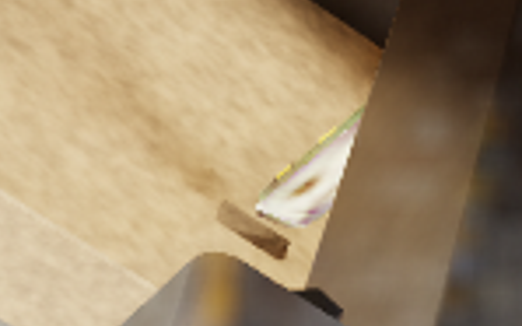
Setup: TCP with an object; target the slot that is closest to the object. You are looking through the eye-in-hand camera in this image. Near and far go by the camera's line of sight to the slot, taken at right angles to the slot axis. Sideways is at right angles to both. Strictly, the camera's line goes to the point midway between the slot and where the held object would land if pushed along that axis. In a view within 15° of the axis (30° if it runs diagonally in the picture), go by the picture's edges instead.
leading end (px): (273, 219)
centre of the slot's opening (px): (252, 230)
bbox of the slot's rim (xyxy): [216, 201, 289, 259]
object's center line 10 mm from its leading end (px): (325, 176)
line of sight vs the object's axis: 43°
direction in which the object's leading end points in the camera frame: [-0.53, 0.46, 0.71]
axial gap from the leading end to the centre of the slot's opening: 3.2 mm
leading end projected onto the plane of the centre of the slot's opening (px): (257, 234)
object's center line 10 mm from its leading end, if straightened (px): (327, 170)
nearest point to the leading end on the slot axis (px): (269, 215)
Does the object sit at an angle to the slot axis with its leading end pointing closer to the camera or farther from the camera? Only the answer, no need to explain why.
farther
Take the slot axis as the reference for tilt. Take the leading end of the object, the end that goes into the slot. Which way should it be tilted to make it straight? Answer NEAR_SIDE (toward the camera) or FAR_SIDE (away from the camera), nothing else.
NEAR_SIDE
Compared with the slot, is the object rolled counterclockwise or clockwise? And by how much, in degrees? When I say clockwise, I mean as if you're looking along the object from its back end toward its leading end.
13° counterclockwise
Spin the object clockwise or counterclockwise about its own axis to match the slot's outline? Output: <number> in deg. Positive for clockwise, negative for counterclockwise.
+13
